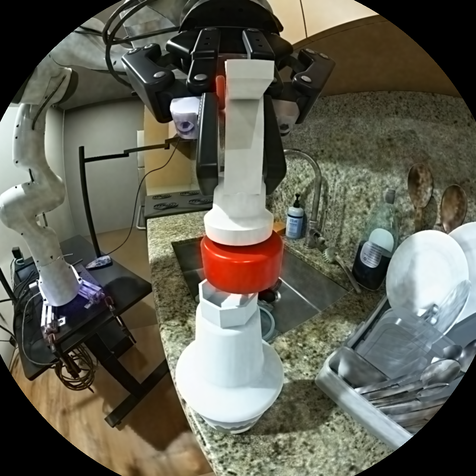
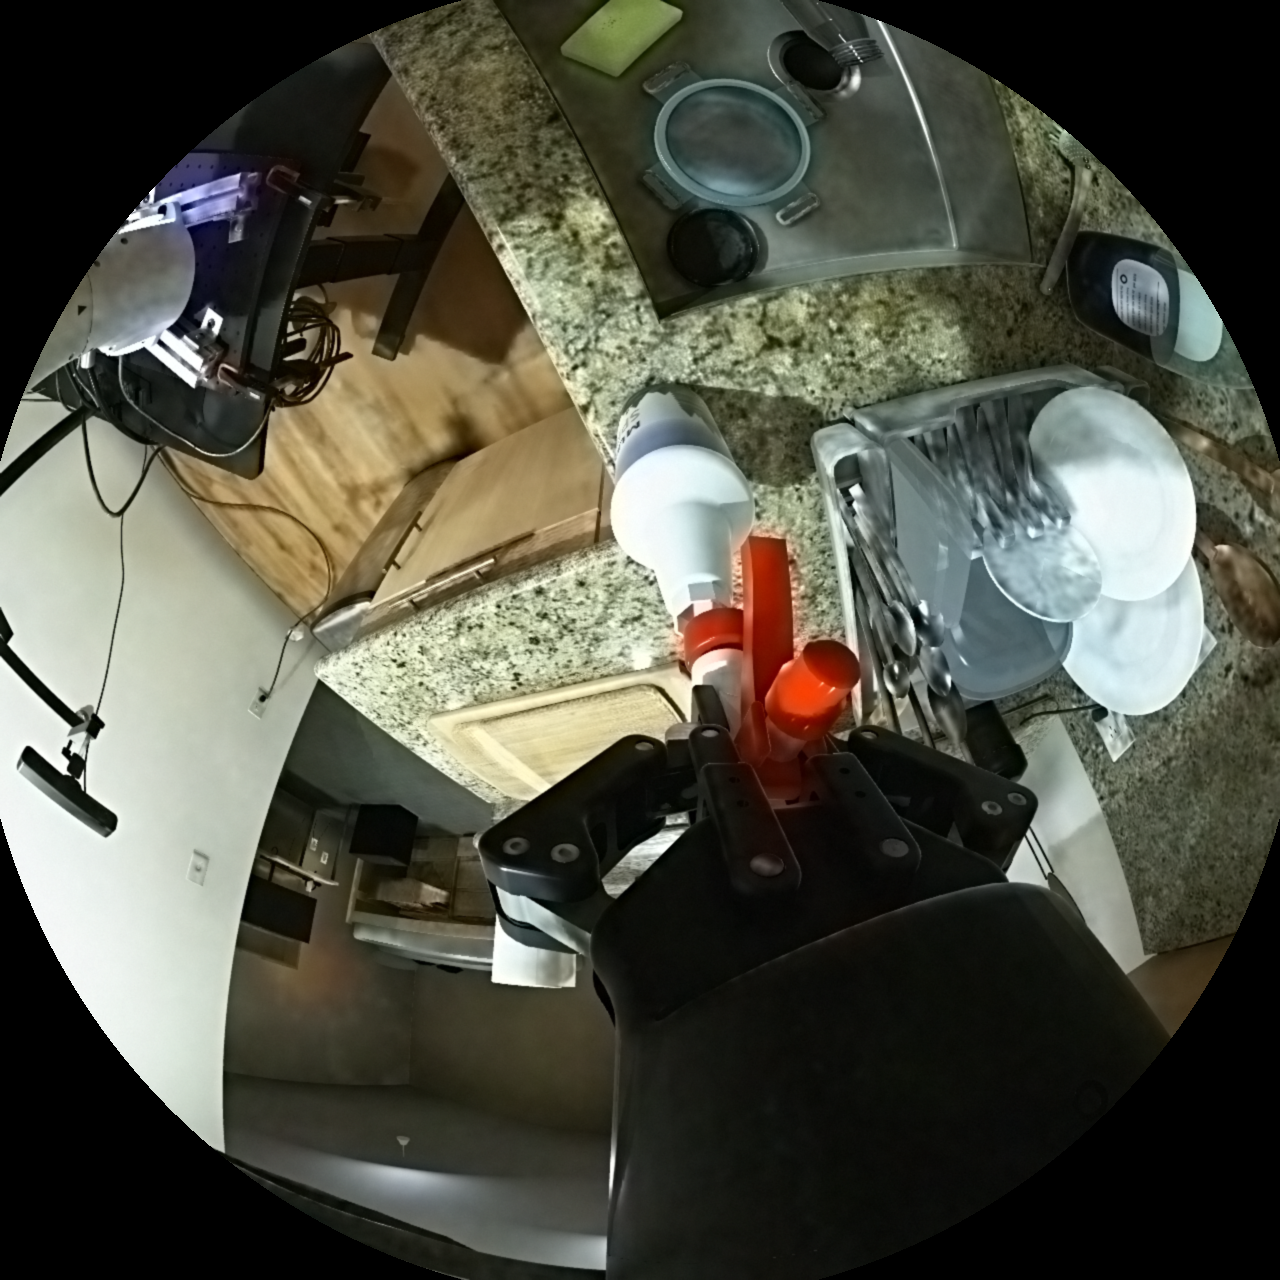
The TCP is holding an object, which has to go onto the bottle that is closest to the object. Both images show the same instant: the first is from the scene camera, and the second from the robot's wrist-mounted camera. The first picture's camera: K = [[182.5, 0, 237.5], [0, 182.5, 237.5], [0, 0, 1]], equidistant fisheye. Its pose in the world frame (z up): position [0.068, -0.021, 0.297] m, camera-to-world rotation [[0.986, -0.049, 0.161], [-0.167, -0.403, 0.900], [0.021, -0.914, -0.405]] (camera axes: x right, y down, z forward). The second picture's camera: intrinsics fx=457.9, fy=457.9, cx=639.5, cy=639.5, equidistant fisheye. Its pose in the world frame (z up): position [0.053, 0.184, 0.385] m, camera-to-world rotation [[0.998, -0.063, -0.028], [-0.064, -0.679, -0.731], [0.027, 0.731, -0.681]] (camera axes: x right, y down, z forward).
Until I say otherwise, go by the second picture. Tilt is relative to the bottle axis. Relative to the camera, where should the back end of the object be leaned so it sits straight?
Toward the camera
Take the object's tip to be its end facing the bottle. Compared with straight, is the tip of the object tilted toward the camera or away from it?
The tip is tilted 2.5° toward the camera.
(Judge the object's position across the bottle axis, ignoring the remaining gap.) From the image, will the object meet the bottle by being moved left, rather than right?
Yes
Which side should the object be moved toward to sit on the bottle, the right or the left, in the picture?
left
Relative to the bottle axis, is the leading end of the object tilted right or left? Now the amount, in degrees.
3.0° right
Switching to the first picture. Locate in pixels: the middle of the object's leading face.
[242, 267]
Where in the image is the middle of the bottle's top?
[227, 288]
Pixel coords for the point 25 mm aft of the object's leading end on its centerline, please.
[242, 212]
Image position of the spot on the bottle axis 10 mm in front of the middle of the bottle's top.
[227, 270]
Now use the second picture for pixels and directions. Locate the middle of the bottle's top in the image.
[703, 621]
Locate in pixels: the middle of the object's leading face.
[721, 634]
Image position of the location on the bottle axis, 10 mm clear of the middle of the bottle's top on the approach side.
[706, 638]
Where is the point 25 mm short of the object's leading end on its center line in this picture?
[728, 683]
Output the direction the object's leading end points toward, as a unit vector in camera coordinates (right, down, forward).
[0.01, -0.77, 0.64]
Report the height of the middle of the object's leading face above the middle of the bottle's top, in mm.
10
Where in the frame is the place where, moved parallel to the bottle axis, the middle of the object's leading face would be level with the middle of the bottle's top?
[718, 618]
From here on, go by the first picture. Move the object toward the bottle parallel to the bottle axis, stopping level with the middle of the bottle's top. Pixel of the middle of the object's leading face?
[241, 285]
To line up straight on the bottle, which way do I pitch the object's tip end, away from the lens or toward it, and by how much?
Toward the lens, 3.4°
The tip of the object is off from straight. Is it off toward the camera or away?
away
